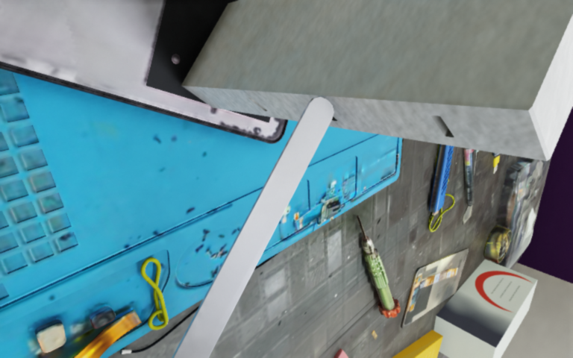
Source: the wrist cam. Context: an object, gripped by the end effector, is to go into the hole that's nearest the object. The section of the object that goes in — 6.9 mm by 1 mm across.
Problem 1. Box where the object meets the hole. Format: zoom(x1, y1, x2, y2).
zoom(220, 20, 440, 240)
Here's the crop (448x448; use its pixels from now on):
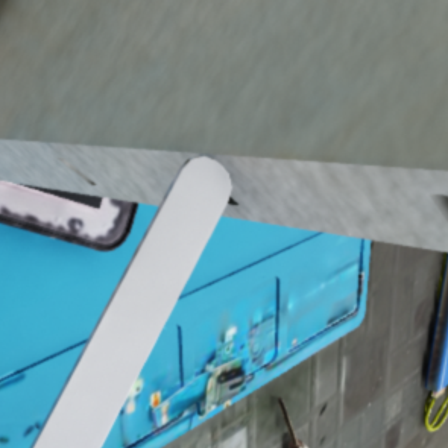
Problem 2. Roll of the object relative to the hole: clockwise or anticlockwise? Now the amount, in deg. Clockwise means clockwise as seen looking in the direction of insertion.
17° anticlockwise
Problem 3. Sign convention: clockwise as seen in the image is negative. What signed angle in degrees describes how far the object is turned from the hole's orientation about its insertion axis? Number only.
17
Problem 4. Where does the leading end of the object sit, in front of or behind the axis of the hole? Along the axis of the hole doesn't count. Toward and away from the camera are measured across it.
In front
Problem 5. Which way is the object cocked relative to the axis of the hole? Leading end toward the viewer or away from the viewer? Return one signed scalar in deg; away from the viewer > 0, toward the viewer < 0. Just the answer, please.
-1
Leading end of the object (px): (216, 162)
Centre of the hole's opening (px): (217, 188)
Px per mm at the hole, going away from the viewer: 2.7
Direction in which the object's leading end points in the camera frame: [0.46, -0.88, 0.10]
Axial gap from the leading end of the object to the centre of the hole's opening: 0 mm
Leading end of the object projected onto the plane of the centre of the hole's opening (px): (218, 158)
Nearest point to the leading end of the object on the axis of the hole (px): (215, 191)
